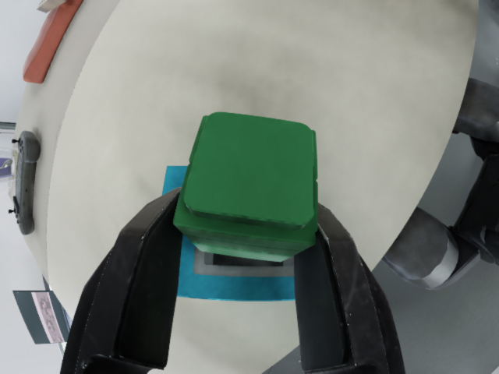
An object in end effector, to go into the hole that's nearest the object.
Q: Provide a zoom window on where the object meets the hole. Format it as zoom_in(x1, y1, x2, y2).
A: zoom_in(160, 120, 340, 300)
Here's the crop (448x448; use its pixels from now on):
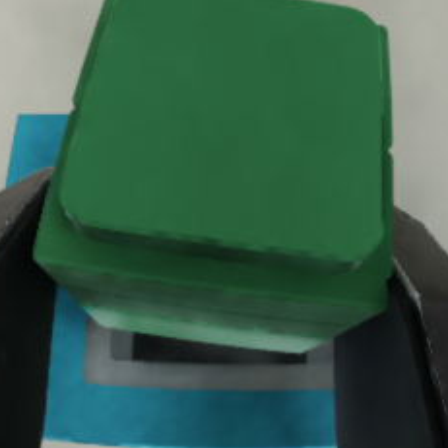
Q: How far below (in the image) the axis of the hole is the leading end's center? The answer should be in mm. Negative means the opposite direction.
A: 0
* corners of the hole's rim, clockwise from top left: (124, 155), (324, 159), (333, 363), (109, 359)
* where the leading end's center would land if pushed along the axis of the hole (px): (214, 255)
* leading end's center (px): (214, 243)
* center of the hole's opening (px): (223, 256)
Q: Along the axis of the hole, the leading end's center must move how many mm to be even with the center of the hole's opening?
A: Hard to tell when looking along the axis: roughly 2 to 13 mm. A look from the side would help.
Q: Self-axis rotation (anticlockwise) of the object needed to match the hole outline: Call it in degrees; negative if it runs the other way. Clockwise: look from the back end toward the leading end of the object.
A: 6.4
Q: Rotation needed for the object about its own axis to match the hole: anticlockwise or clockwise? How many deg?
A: 6.4° anticlockwise
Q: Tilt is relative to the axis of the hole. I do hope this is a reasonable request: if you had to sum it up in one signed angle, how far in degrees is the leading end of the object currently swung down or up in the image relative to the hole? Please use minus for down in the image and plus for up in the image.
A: -2.3°
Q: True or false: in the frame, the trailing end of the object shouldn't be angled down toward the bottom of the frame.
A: False
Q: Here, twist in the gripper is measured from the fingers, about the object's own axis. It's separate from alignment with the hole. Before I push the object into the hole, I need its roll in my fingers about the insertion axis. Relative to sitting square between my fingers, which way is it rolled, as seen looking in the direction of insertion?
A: Clockwise
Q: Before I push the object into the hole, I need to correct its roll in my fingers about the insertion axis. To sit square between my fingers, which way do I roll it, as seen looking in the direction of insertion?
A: Counterclockwise
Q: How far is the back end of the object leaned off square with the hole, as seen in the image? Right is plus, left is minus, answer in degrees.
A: 2.3°
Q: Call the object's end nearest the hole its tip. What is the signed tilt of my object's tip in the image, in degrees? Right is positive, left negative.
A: -2.3°
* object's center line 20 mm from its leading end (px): (221, 197)
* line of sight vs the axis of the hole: 13.2°
